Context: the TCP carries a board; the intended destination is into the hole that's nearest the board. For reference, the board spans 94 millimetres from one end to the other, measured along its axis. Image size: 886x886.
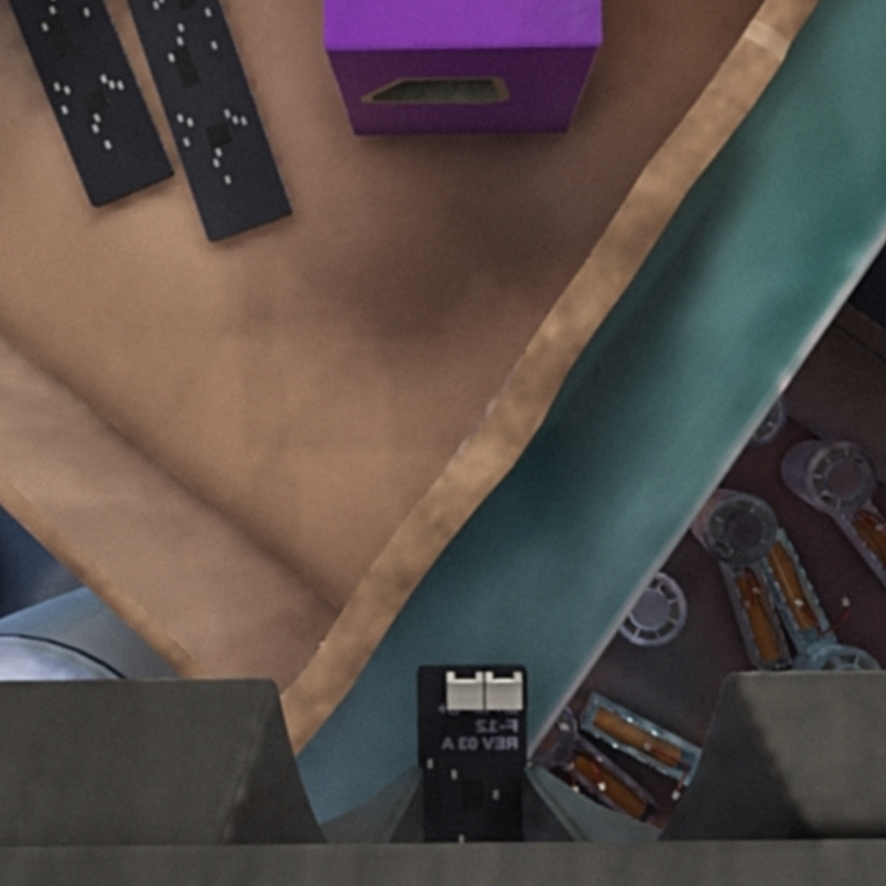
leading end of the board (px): [472, 670]
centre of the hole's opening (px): [434, 91]
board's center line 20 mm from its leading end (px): [472, 776]
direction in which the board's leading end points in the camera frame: [-0.01, -0.99, -0.12]
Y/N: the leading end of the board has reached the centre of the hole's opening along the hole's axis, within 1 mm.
no
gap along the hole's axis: 0.1080 m
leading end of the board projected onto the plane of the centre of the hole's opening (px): [465, 67]
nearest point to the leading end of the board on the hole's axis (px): [440, 654]
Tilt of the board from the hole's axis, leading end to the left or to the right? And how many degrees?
0°
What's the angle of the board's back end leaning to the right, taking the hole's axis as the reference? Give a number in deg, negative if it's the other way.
0
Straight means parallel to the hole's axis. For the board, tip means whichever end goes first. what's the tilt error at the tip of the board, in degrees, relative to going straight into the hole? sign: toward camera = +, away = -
+10°
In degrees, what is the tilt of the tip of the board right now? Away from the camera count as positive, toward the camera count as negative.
-10°
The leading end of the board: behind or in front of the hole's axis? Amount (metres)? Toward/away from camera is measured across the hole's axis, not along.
0.0105 m in front
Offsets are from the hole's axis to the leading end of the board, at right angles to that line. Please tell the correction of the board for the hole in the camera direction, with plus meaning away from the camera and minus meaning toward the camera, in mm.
+10.5 mm
